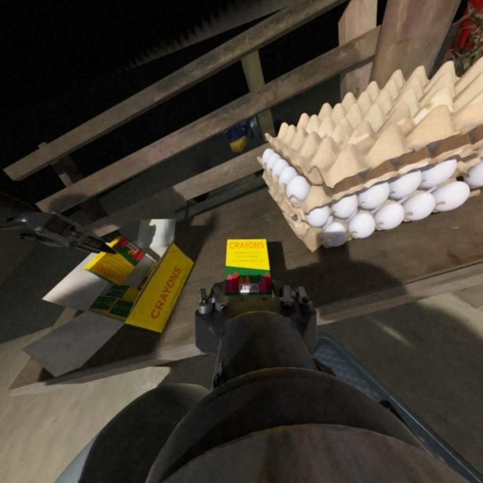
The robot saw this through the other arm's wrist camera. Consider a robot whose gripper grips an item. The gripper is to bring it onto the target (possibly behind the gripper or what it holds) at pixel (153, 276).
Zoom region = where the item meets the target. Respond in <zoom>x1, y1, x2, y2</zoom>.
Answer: <zoom>110, 230, 210, 330</zoom>
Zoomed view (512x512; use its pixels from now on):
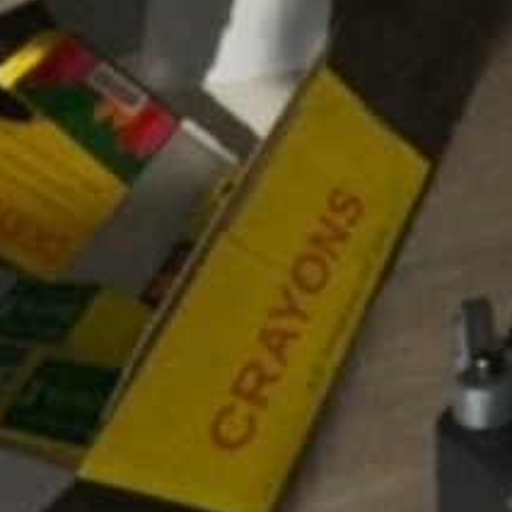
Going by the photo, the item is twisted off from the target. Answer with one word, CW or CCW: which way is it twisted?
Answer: CCW
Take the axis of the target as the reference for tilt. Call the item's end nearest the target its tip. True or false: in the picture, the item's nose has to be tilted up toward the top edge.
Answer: True
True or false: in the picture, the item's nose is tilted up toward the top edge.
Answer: False
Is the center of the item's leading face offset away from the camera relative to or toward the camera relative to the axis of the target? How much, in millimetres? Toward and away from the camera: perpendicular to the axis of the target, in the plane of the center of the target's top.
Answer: Hard to tell from this view: somewhere between 15 mm toward and 4 mm toward. A closer look or another angle would help.
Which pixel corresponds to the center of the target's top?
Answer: (222, 234)
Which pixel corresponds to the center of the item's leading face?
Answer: (108, 192)
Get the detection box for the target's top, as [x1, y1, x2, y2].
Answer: [130, 163, 307, 321]
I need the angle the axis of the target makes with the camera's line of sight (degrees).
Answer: 58
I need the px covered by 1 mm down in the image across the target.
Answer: 2.0
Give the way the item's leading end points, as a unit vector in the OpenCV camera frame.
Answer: [0.31, 0.68, 0.66]
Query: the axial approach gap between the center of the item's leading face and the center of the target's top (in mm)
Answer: 69
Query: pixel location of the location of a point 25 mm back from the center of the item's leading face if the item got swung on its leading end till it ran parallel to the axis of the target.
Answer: (62, 165)
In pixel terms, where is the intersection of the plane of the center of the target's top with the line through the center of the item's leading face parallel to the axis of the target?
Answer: (214, 254)
